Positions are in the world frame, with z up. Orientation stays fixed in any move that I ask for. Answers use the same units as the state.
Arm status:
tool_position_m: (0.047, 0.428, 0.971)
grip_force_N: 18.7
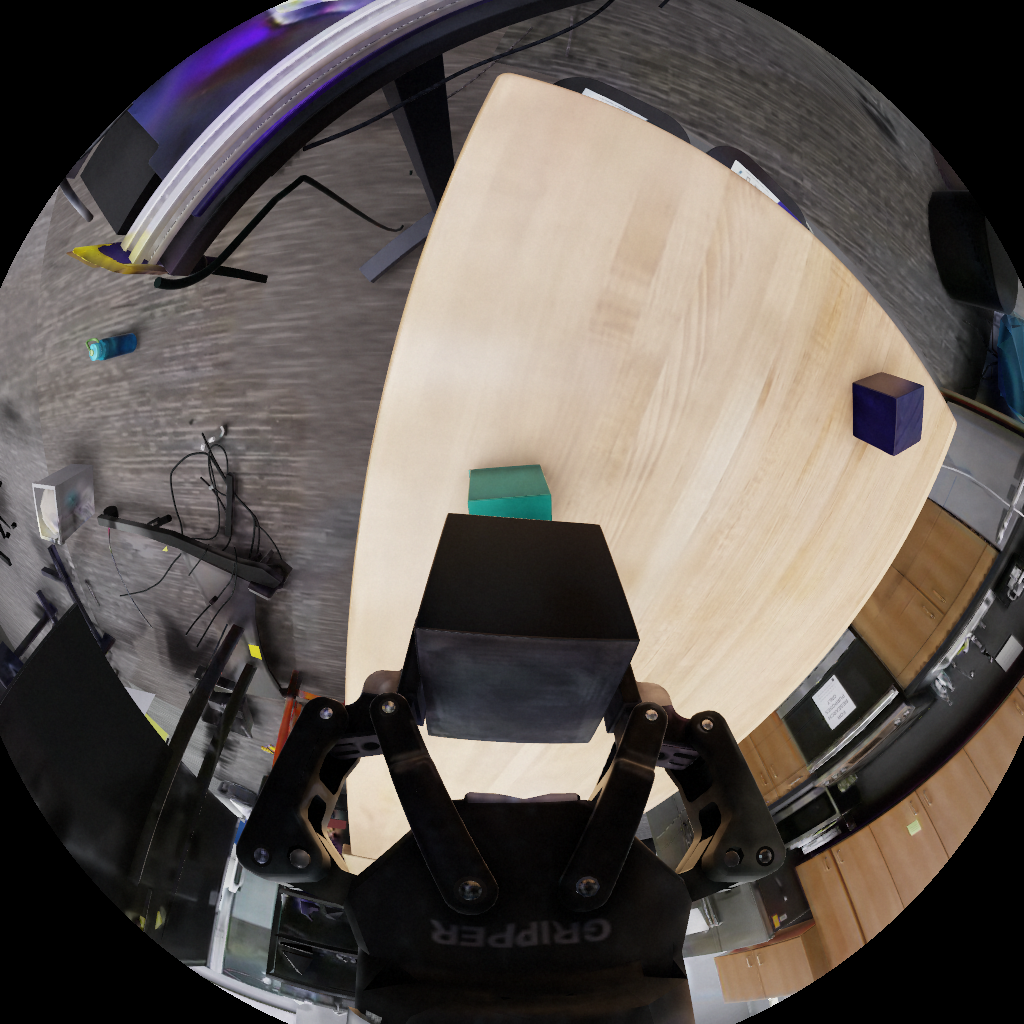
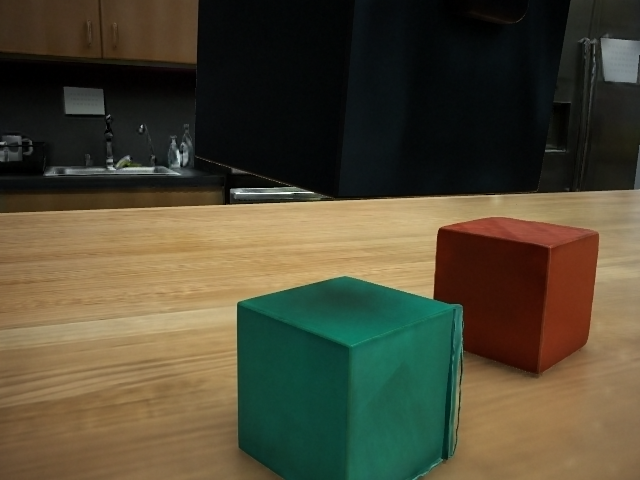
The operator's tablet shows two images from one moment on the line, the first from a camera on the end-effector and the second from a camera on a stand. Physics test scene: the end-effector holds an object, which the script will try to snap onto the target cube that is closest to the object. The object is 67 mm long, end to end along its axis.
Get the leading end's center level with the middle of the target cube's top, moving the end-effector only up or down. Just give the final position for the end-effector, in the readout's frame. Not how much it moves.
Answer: (0.047, 0.428, 0.936)
